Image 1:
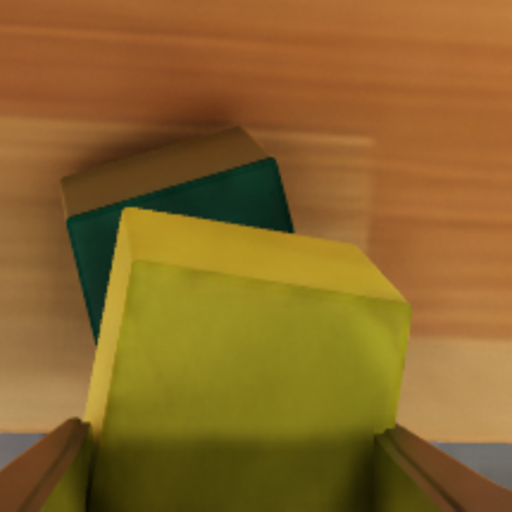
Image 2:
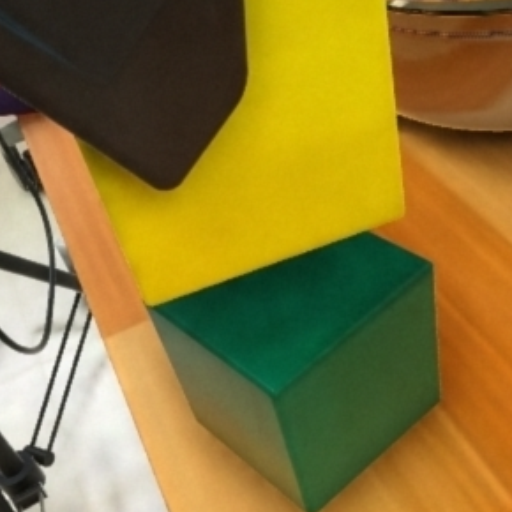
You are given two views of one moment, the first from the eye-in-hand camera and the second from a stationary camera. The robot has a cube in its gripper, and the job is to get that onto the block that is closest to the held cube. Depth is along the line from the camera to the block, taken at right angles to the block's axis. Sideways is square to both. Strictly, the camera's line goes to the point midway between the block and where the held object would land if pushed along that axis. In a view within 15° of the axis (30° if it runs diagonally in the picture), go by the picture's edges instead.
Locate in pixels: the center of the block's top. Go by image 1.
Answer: (199, 296)

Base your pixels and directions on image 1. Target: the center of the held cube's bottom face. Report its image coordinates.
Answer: (220, 349)

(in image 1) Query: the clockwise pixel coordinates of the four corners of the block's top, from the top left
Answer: (64, 216), (278, 156), (331, 375), (116, 442)

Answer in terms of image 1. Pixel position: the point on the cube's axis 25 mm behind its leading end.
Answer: (244, 421)

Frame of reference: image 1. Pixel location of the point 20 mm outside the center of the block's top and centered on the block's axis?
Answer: (220, 343)

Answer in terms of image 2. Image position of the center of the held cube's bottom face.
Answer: (244, 198)

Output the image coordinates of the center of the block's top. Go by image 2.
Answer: (281, 278)

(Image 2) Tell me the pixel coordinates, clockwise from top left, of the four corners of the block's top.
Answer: (138, 294), (289, 188), (438, 260), (270, 395)

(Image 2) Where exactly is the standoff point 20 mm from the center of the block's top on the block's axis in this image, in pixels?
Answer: (247, 149)

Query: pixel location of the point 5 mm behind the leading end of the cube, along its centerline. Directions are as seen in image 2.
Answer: (234, 161)

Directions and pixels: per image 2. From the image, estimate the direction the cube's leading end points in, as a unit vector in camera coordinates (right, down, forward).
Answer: [0.22, 0.68, 0.70]

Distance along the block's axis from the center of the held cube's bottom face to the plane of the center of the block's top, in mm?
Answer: 15 mm

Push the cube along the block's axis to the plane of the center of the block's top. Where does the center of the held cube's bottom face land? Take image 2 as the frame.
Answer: (269, 288)

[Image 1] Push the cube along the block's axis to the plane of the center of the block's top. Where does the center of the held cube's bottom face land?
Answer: (204, 313)

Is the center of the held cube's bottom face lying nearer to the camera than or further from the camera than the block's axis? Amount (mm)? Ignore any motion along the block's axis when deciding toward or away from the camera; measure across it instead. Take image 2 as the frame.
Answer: nearer, 1 mm

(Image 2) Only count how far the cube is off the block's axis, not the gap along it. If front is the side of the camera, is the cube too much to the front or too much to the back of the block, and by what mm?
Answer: Too much to the front, 1 mm.

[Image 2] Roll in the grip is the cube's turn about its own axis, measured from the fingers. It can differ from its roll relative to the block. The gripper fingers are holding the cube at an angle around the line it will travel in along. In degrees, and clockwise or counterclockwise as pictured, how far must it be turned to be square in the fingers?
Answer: 10.3 degrees, counterclockwise

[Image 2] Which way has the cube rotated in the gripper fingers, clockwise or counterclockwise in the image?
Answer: Clockwise

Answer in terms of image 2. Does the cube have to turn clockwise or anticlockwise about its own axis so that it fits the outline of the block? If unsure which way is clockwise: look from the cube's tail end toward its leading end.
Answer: anticlockwise

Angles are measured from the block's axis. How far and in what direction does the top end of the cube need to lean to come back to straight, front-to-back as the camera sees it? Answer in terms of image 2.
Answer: 2.3° toward the camera

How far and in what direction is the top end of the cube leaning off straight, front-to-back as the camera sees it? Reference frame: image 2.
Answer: 2.3° away from the camera

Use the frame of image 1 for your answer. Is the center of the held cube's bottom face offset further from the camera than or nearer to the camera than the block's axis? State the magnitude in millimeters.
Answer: further, 2 mm
